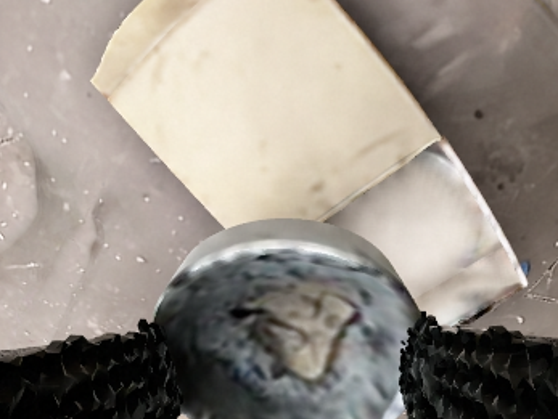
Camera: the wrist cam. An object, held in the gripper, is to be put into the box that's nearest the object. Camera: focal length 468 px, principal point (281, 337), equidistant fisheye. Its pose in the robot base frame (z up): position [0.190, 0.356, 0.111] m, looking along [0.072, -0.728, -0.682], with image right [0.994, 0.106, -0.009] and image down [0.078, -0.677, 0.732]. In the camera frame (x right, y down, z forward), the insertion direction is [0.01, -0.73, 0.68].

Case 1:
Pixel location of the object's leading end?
(292, 320)

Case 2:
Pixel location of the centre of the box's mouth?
(405, 271)

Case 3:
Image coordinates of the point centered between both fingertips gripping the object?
(289, 361)

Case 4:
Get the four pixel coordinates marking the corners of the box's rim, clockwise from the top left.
(262, 261), (438, 140), (526, 283), (379, 363)

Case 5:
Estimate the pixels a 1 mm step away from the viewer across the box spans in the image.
3.0

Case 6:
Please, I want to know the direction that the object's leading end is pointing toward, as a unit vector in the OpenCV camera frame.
[0.02, -0.65, 0.76]

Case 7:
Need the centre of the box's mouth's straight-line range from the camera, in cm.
11.9 cm

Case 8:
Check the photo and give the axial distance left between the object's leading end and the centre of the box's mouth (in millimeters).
24.3

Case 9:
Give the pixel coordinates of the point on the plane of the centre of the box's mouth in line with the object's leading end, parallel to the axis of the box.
(291, 248)

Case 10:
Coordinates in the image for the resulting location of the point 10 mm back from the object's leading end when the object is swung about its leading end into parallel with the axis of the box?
(292, 358)

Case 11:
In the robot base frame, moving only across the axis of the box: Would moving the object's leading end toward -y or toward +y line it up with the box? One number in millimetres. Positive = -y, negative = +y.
3.4

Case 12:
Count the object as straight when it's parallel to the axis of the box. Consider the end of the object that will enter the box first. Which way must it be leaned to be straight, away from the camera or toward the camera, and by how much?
Toward the camera, 6°

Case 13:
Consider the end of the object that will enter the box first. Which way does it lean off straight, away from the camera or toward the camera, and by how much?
Away from the camera, 6°

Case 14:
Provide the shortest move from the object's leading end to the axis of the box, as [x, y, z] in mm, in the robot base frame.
[29.4, -3.4, 0.0]

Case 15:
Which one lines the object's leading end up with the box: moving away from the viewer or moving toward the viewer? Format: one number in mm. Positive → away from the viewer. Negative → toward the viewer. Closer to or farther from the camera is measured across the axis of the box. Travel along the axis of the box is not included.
12.8

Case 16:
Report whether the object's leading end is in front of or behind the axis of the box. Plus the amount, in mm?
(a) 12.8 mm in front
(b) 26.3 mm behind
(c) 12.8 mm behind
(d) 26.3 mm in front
a

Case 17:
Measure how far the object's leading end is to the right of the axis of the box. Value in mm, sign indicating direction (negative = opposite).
-26.7

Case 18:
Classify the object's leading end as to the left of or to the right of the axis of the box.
left

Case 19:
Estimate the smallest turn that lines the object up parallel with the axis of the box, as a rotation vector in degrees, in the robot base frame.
[6, 1, 0]
